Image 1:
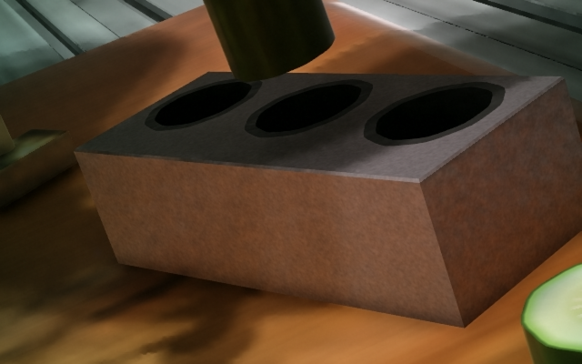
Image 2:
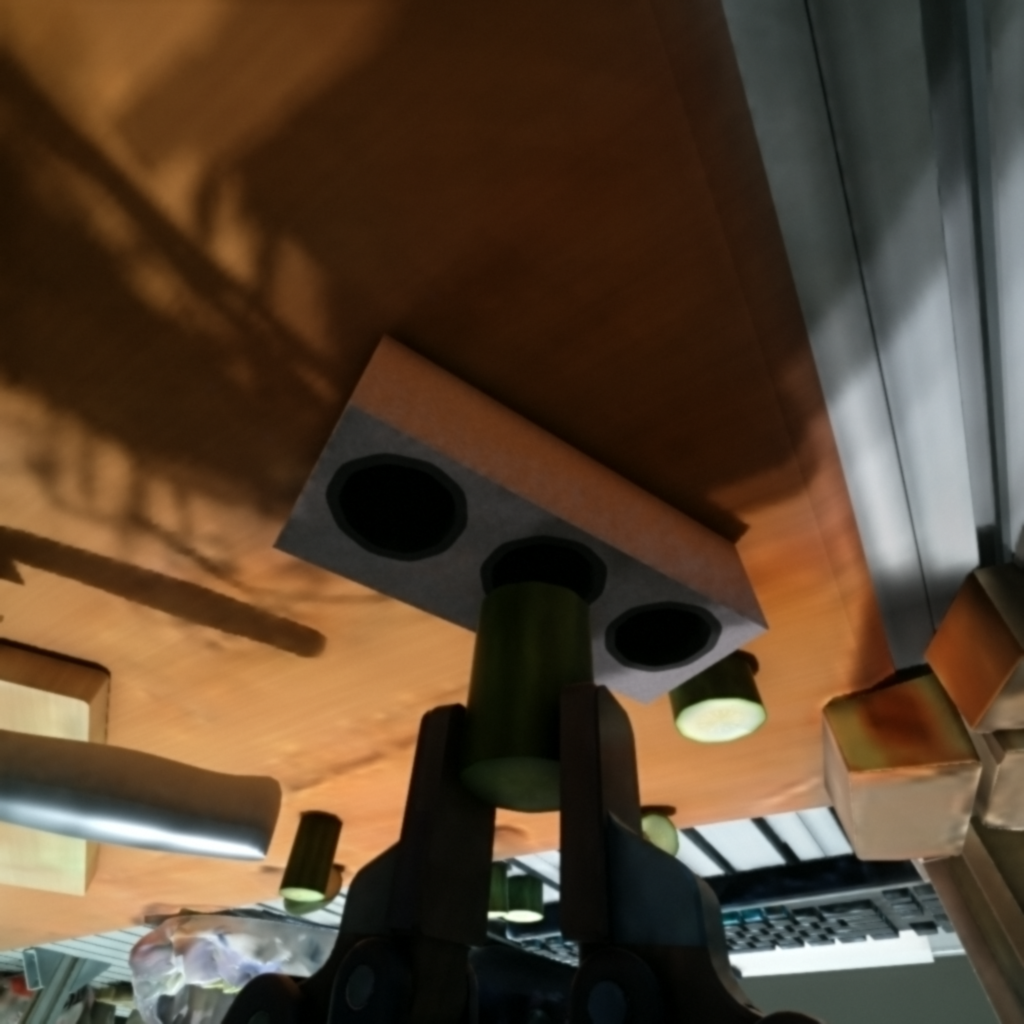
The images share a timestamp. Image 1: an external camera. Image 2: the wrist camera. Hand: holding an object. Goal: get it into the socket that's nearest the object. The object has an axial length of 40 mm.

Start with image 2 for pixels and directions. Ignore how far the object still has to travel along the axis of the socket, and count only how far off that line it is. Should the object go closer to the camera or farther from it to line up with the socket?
Farther
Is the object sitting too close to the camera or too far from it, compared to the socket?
Too close
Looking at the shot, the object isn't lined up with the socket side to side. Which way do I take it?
Right
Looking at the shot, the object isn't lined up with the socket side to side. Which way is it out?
Left
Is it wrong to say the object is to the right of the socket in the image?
Yes
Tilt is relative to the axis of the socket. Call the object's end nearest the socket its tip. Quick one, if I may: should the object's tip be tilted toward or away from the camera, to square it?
Away
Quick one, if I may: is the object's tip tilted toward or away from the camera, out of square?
Toward
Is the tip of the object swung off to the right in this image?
Yes.
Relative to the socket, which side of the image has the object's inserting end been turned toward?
Right
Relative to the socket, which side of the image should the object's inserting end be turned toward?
Left
